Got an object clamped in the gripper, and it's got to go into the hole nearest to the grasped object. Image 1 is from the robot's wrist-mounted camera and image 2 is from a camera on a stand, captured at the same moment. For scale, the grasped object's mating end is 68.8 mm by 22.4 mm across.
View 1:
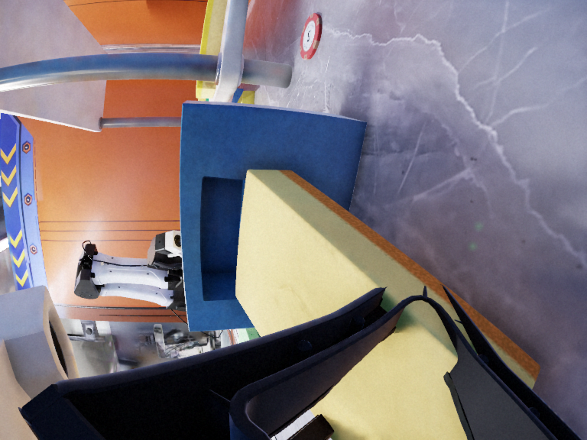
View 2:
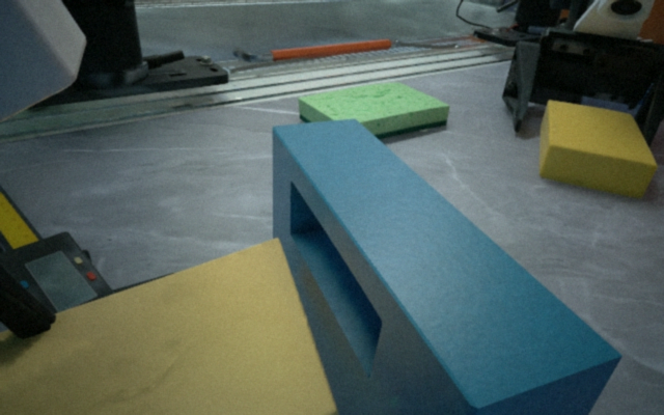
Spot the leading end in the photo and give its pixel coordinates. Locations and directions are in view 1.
[259, 237]

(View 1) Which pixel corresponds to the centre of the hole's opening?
[223, 245]

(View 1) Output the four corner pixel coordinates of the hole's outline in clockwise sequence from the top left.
[200, 177], [252, 178], [243, 299], [202, 301]

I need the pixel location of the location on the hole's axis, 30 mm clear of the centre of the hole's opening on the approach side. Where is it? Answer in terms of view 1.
[230, 283]

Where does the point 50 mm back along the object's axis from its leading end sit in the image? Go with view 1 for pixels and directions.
[321, 311]

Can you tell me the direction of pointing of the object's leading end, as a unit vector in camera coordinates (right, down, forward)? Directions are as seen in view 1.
[-0.51, -0.48, 0.71]

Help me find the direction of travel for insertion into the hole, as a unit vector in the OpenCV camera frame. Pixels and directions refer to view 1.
[-0.30, -0.42, 0.86]

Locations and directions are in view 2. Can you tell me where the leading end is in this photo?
[311, 328]

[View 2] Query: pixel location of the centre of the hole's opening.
[325, 266]

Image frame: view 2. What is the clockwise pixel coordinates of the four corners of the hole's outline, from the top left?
[290, 178], [382, 318], [371, 383], [289, 233]

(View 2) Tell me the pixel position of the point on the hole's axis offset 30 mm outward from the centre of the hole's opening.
[224, 286]

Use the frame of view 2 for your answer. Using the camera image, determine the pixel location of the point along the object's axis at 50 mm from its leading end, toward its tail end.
[145, 389]

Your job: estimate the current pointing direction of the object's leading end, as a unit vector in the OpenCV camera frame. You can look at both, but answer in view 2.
[0.94, -0.31, 0.13]

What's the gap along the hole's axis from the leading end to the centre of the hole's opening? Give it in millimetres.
6.8 mm

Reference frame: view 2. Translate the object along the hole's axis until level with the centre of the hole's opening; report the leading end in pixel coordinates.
[332, 323]

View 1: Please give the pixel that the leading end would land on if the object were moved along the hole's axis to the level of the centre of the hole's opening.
[256, 230]

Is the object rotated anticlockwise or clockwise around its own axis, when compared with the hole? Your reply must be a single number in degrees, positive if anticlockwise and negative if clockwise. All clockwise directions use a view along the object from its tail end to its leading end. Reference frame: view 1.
0.2

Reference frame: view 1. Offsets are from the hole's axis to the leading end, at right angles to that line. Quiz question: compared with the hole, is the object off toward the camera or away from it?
Toward it

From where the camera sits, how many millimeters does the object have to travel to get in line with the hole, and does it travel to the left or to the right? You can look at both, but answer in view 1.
17.6 mm, to the left

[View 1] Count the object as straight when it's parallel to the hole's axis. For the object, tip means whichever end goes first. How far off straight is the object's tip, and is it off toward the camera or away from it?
9.1°, toward the camera

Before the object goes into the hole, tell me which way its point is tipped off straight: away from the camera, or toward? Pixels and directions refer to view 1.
Toward

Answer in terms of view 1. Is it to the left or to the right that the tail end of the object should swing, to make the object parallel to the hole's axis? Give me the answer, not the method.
left

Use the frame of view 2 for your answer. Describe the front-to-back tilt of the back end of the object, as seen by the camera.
Leaning away from the camera

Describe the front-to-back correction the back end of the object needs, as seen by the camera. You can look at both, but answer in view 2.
Leaning toward the camera

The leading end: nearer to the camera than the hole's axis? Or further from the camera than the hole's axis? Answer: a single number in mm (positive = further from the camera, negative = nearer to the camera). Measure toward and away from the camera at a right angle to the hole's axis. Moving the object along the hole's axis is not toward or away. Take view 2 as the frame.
5.6

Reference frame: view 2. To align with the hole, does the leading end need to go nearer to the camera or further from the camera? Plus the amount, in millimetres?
nearer, 5.6 mm
